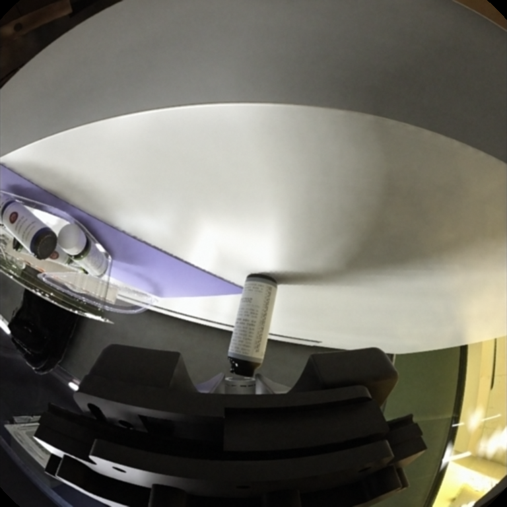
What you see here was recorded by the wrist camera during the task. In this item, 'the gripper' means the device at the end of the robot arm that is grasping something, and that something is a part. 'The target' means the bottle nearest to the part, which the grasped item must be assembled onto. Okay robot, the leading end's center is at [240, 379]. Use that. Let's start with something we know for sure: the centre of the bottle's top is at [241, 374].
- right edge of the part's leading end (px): [256, 379]
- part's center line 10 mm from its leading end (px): [240, 393]
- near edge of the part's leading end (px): [239, 381]
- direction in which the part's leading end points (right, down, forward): [0.01, -0.92, 0.39]
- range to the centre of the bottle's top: 16.7 cm
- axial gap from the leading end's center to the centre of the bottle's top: 4 mm
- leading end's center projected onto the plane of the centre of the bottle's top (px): [241, 374]
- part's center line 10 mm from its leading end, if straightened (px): [237, 392]
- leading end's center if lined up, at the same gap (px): [240, 379]
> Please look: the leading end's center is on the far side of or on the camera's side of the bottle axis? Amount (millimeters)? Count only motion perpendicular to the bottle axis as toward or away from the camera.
Unclear from this view: somewhere between 14 mm to the camera's side and 14 mm to the far side. I'd look again from closer, or from another side.
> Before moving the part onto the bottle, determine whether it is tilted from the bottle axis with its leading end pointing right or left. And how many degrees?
11.6 degrees left
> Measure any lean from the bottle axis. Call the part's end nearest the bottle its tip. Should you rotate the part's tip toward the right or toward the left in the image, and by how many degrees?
Toward the right, 11.6°
